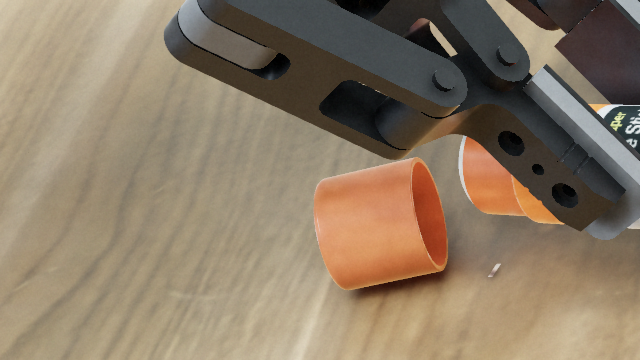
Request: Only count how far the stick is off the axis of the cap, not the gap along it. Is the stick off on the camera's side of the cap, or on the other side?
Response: the other side
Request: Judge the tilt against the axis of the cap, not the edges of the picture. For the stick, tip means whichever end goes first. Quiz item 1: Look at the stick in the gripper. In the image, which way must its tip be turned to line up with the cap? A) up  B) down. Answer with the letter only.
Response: B
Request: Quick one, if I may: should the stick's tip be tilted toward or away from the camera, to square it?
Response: Toward
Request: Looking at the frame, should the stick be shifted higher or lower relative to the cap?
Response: Lower
